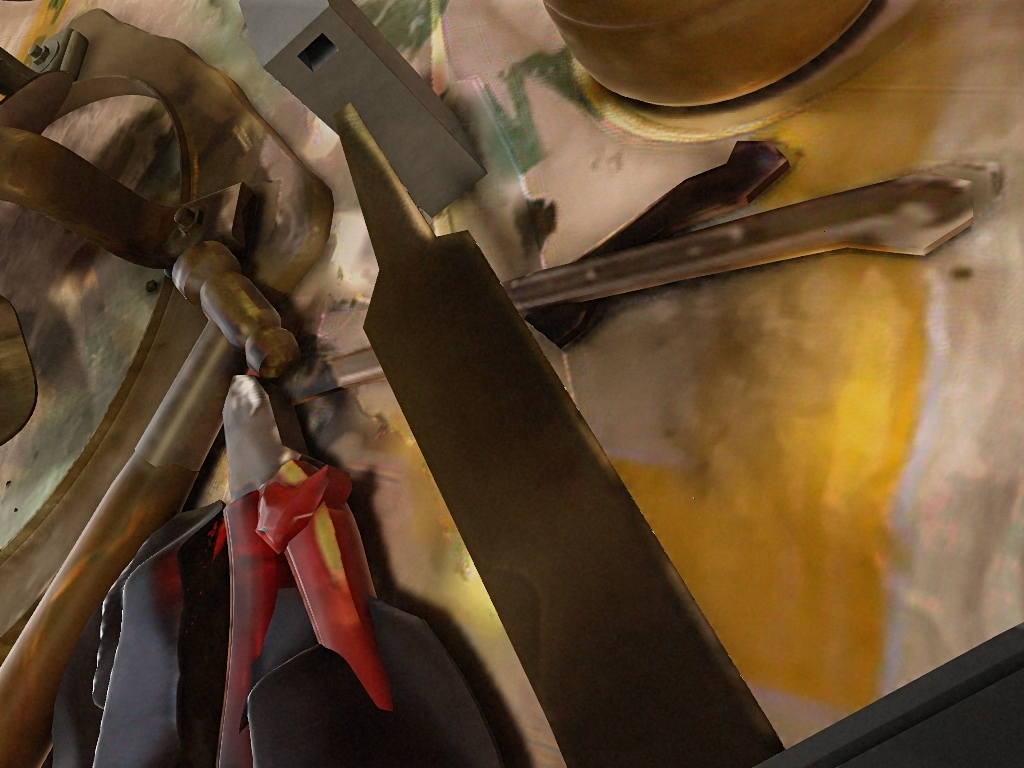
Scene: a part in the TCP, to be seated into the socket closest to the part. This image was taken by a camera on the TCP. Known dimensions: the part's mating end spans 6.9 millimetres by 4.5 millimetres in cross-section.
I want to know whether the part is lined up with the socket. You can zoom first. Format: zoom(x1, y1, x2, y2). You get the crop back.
zoom(150, 0, 420, 270)
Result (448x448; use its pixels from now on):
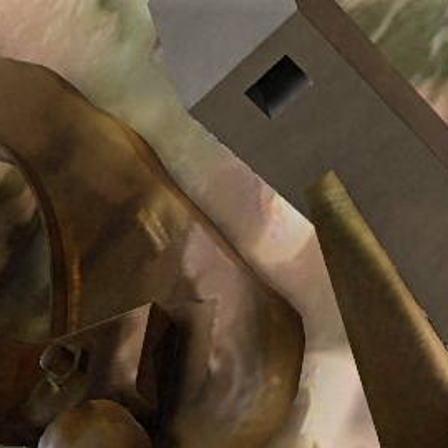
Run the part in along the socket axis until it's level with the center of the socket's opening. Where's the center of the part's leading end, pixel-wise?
(293, 116)
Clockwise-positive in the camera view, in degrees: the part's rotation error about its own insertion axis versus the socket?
10°
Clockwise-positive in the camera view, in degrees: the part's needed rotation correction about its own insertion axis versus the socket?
-10°
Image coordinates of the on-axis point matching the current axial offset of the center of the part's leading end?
(311, 163)
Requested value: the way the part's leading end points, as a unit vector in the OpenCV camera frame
[-0.37, -0.73, 0.57]
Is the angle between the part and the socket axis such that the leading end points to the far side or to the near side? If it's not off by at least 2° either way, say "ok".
ok
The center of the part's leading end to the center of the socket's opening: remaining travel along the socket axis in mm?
19 mm
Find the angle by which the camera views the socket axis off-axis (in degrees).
31
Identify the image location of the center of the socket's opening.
(278, 87)
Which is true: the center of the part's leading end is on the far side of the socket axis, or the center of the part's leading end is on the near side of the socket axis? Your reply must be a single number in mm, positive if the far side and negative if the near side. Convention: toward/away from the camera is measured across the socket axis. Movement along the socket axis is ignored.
5
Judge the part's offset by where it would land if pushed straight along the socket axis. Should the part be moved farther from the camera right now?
No
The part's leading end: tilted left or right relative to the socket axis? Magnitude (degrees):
1° left
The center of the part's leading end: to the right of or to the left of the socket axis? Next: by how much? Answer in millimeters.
0 mm
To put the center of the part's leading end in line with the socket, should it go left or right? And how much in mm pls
0 mm
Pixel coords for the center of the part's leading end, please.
(326, 191)
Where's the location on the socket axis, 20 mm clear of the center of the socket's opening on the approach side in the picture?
(313, 167)
